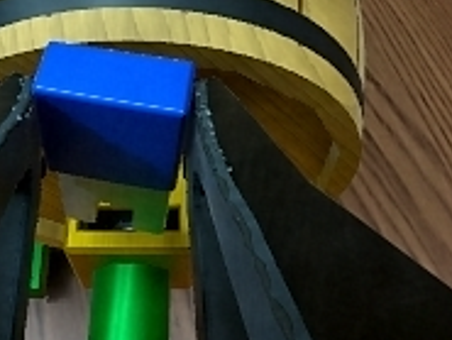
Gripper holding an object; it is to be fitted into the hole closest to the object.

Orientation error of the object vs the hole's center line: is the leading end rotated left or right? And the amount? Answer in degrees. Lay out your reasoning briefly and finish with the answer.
Leading end at (116, 223)
50 mm back along its center line: (114, 78)
If it were straight, that would be at (82, 82)
The difference has a component of 32.1 px right
At about 7.14 px/mm, that's 32.1 / 7.14 = 4.5 mm
Its upper end leans asin(4.5 / 50) = 5° that way, so its leading end points left
=> 5° left
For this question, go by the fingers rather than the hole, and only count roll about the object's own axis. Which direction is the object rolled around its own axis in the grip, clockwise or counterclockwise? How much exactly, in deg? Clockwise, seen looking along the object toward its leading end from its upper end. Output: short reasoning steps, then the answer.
Across its leading end, its midline runs from (70, 214) to (161, 230)
Square in the fingers, that would run from (69, 221) to (162, 223)
So it's rolled about 10° clockwise
=> 10° clockwise
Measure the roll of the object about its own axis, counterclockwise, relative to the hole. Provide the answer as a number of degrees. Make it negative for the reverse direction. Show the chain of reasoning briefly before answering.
Across its leading end, its midline runs from (70, 214) to (161, 230)
Matched to the hole, that would run from (69, 220) to (162, 224)
So it's rolled about 9° clockwise
=> -9
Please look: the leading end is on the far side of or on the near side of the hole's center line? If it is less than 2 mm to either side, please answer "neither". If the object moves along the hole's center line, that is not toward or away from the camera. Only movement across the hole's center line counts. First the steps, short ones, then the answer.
Leading end at (116, 223), hole at (128, 218)
Gap along the axis ≈ 5.8 mm
Pushed straight in, it lands at (118, 233)
Its miss has a component of 12.7 px to the near side
Scale that way ≈ 4.22 px/mm
Offset = 12.7 / 4.22 = 3.0 mm
=> near side
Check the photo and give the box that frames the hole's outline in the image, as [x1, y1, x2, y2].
[78, 206, 179, 229]
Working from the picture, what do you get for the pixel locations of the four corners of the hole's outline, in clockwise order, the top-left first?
(80, 206), (178, 206), (179, 229), (78, 229)
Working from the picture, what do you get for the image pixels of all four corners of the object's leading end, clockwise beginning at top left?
(72, 208), (163, 224), (160, 237), (69, 220)
